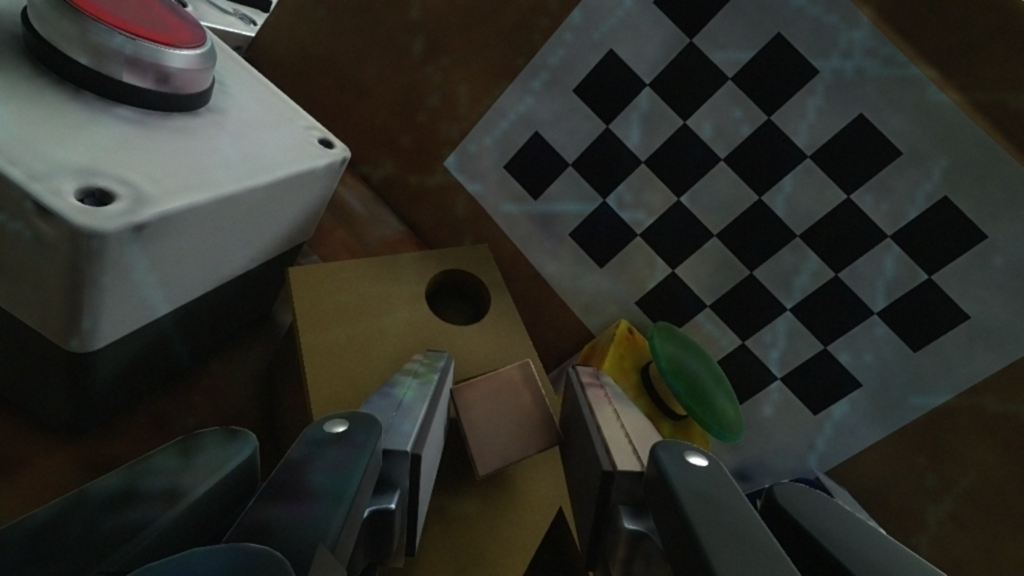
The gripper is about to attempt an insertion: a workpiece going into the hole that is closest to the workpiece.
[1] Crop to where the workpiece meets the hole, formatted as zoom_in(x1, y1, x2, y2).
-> zoom_in(350, 306, 620, 576)
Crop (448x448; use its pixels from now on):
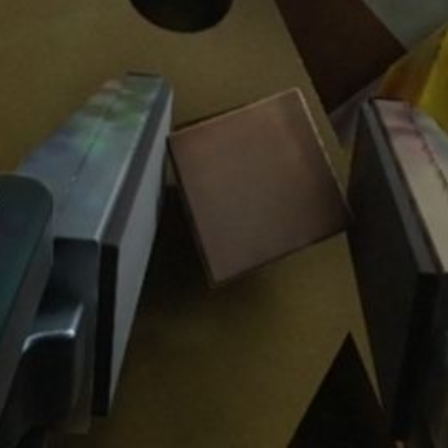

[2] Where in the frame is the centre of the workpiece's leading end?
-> (249, 199)

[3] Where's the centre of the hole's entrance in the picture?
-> (251, 167)

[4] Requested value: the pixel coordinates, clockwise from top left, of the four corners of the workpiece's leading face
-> (170, 162), (283, 119), (331, 237), (211, 290)

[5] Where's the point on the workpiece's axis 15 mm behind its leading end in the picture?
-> (256, 185)

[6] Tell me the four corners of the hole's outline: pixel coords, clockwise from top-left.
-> (171, 126), (282, 93), (331, 208), (215, 256)

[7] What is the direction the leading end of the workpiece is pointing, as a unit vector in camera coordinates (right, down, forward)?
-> [-0.09, 0.45, 0.89]

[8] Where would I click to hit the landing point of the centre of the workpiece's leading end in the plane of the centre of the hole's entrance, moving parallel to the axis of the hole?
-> (242, 205)

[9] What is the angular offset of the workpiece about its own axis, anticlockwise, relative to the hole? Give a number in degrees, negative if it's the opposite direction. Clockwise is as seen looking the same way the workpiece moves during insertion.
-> 0

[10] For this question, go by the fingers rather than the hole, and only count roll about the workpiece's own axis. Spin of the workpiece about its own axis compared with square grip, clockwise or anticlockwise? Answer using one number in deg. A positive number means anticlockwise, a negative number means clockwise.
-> 26

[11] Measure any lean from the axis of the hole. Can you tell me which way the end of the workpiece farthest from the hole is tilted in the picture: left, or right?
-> Left

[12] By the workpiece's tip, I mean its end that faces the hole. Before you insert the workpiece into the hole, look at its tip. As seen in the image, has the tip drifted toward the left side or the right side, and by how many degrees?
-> The right side, 13 degrees

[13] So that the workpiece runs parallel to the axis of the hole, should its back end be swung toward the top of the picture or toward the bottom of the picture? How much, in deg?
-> Up, 8°

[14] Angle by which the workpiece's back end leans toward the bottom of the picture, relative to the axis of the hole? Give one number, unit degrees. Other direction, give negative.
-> 8

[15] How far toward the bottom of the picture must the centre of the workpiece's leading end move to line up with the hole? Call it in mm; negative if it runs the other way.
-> -6.3

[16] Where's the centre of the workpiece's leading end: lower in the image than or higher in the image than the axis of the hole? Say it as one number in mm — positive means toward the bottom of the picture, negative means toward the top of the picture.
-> 6.3

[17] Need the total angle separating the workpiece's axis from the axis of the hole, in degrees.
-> 15°
